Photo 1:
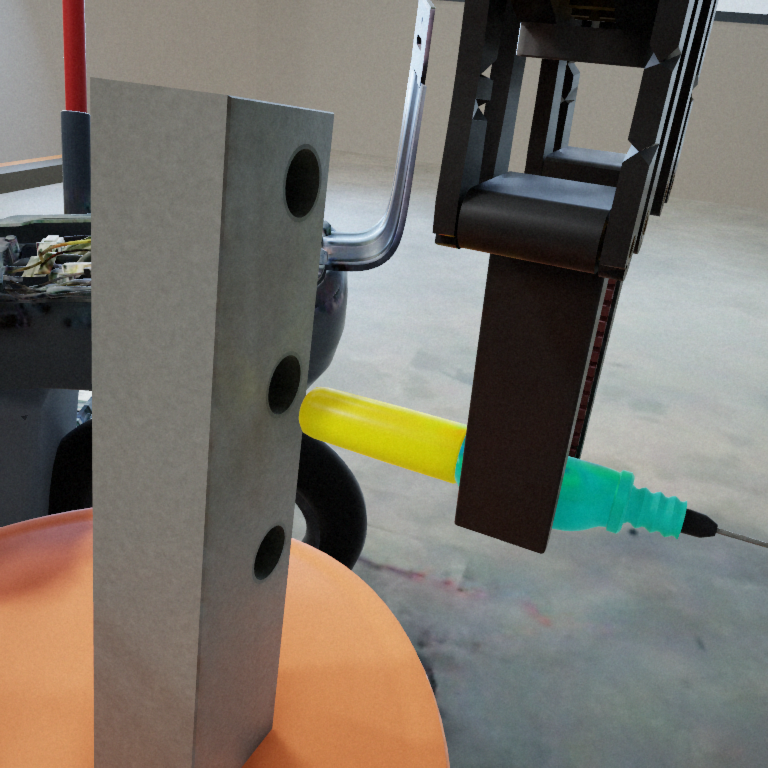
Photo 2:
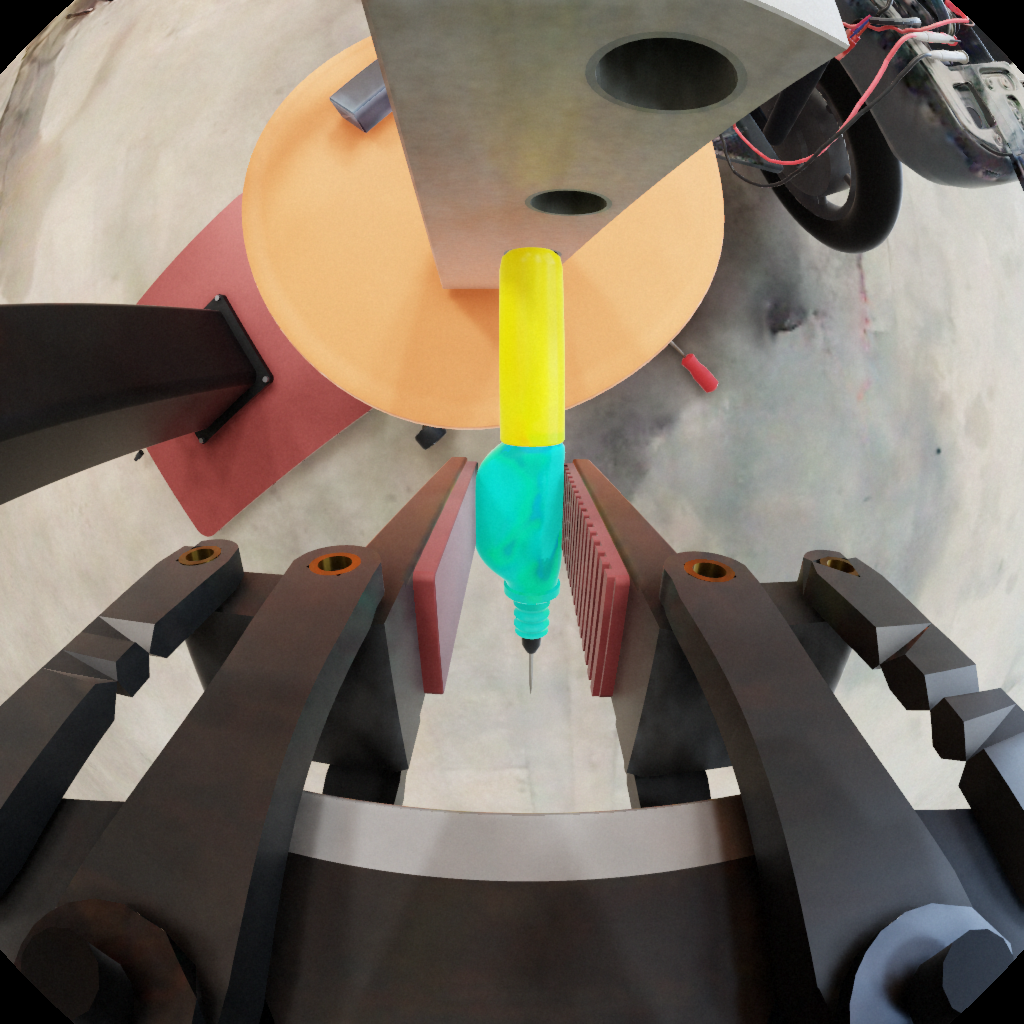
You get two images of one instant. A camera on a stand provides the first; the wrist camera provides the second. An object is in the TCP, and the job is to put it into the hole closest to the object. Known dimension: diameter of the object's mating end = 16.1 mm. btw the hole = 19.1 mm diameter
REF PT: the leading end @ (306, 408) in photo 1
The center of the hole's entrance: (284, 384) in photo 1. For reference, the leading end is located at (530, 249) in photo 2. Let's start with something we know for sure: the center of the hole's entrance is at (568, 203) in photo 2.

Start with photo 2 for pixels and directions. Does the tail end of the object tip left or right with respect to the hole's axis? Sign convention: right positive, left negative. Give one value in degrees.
1
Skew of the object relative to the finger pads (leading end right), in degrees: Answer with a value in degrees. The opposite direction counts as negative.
-1
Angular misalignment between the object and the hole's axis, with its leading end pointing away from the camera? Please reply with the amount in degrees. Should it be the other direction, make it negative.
-1
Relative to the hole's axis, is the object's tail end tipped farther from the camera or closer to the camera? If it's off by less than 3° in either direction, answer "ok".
ok
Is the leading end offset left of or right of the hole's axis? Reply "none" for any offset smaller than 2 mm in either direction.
Left
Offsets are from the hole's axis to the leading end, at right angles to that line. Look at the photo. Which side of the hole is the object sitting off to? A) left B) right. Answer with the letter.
A
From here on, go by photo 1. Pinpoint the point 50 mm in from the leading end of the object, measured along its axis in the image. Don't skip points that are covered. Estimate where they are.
(466, 456)
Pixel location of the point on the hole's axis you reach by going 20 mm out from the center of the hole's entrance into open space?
(341, 401)
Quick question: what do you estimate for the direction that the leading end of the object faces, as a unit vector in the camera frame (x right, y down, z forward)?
[-0.91, -0.25, 0.32]
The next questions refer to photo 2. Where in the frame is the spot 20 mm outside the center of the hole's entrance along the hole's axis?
(568, 277)
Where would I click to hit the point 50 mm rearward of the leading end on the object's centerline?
(532, 444)
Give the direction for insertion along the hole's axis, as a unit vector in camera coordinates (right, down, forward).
[0.01, -0.95, -0.32]
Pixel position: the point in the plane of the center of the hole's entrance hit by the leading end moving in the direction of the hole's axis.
(531, 202)
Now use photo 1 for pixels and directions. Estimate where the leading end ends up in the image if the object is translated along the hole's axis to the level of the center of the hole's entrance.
(268, 397)
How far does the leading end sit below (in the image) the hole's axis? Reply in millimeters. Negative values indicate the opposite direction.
5.0
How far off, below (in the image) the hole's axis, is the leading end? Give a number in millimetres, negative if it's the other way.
5.0
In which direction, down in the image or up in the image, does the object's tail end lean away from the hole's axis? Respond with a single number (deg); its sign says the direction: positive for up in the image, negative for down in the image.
0
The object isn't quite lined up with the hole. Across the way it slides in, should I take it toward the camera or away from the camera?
away
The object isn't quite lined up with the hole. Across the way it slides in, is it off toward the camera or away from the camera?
toward
